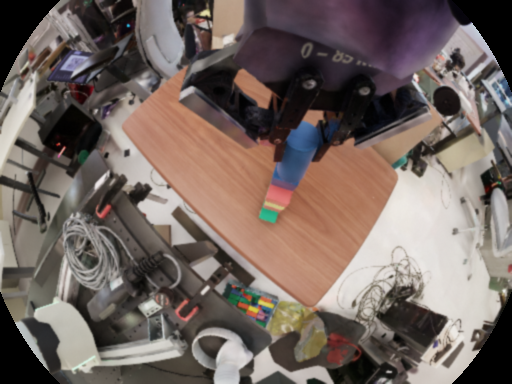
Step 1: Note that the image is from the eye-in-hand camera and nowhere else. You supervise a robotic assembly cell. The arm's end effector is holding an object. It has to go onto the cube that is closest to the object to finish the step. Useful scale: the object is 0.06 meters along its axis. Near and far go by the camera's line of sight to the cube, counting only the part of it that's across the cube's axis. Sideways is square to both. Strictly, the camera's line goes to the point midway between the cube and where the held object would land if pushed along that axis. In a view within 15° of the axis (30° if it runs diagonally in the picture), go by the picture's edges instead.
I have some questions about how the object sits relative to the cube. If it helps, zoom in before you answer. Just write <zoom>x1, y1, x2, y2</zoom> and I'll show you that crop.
<zoom>230, 110, 330, 210</zoom>
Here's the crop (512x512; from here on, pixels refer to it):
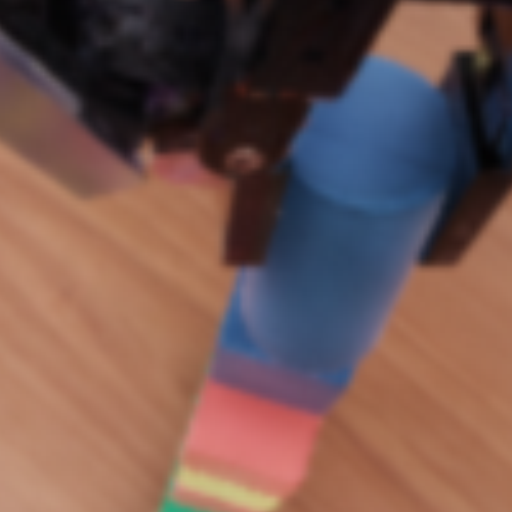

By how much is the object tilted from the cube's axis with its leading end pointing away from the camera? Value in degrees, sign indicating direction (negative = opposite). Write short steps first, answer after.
Leading end at (313, 307)
50 mm back along its center line: (357, 167)
If it were straight, that would be at (367, 203)
The difference has a component of 29.2 px away from the camera
At about 5.49 px/mm, that's 29.2 / 5.49 = 5.3 mm
Its tail end leans asin(5.3 / 50) = 6° that way, so its leading end points towards the camera
Final answer: -6

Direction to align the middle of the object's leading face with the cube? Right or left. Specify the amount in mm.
2.5 mm left

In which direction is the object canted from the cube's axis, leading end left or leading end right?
right

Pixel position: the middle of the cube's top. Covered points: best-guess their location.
(302, 302)

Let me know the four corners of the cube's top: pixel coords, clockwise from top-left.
(254, 220), (385, 263), (351, 388), (215, 343)

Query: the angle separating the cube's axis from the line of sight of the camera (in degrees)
22

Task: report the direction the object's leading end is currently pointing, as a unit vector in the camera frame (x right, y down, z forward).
[0.03, 0.34, 0.94]

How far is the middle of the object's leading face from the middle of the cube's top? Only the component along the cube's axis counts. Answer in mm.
Unclear at this size: roughly 3 to 25 mm. A closer look would settle it.

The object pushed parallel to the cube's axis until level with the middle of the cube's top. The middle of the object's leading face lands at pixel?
(307, 319)

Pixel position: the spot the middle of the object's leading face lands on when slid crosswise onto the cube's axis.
(308, 289)
